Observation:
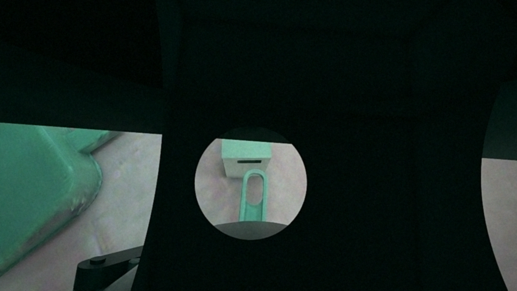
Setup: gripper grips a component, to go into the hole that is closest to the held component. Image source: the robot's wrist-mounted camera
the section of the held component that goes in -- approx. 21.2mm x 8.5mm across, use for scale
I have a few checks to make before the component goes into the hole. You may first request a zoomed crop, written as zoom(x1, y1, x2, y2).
zoom(200, 140, 300, 240)
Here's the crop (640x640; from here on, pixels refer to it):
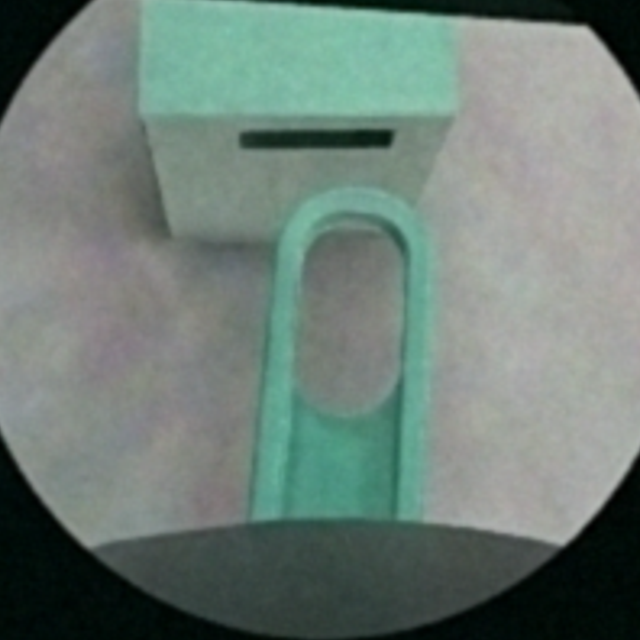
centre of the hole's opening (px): (317, 139)
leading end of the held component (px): (358, 191)
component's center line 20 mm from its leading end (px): (347, 342)
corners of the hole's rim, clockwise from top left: (239, 130), (397, 129), (391, 148), (239, 149)
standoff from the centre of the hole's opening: 0.0101 m
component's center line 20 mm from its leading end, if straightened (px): (363, 342)
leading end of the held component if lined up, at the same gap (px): (318, 209)

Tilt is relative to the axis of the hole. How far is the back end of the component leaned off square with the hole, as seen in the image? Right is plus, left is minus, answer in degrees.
-6°

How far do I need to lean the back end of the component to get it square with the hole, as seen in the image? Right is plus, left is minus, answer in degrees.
6°

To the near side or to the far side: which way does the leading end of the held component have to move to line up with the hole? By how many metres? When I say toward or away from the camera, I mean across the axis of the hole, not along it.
0.0089 m to the far side

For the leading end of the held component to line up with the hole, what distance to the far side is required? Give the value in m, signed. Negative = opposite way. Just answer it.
0.0089
